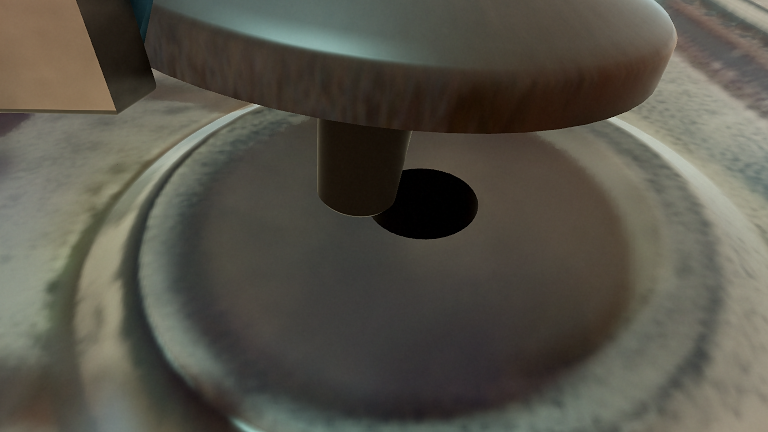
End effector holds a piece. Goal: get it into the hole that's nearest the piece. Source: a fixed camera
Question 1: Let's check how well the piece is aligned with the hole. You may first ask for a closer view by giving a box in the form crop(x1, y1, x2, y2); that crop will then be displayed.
crop(180, 0, 560, 380)
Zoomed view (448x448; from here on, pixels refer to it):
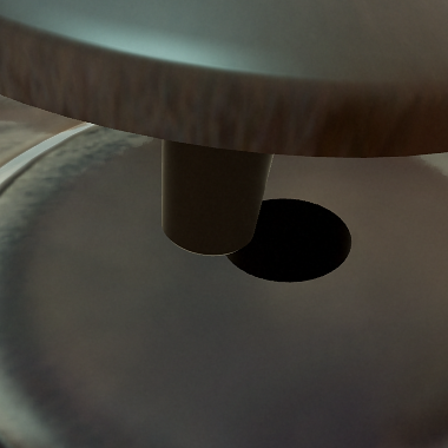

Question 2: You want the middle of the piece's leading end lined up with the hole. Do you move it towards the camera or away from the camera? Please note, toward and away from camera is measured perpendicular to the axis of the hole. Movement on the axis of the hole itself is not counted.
Away

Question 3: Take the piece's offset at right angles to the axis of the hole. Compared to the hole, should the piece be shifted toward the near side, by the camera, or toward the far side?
Toward the far side, 1.9 mm.

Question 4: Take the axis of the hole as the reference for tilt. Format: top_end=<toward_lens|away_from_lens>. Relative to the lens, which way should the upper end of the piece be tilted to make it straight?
top_end=toward_lens

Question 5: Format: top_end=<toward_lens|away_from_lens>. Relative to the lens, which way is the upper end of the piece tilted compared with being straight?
top_end=away_from_lens

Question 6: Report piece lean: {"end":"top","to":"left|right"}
{"end":"top","to":"right"}

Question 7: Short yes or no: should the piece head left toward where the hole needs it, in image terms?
No

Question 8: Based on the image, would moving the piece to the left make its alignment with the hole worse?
Yes

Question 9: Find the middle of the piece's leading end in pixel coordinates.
(207, 231)

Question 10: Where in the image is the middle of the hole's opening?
(285, 237)

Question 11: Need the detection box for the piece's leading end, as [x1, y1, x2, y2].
[160, 206, 253, 259]

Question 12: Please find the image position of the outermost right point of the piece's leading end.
(253, 236)

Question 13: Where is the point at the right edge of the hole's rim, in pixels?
(351, 236)

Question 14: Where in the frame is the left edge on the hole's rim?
(219, 238)

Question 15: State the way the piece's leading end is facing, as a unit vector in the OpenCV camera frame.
[-0.13, 0.80, 0.59]

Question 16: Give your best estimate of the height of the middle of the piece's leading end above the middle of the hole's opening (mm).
3.1

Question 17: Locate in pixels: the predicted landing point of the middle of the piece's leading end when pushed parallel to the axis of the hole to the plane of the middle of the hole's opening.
(208, 245)

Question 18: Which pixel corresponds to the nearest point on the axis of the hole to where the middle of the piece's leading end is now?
(286, 222)

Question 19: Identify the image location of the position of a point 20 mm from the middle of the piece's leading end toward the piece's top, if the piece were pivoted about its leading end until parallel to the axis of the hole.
(200, 117)
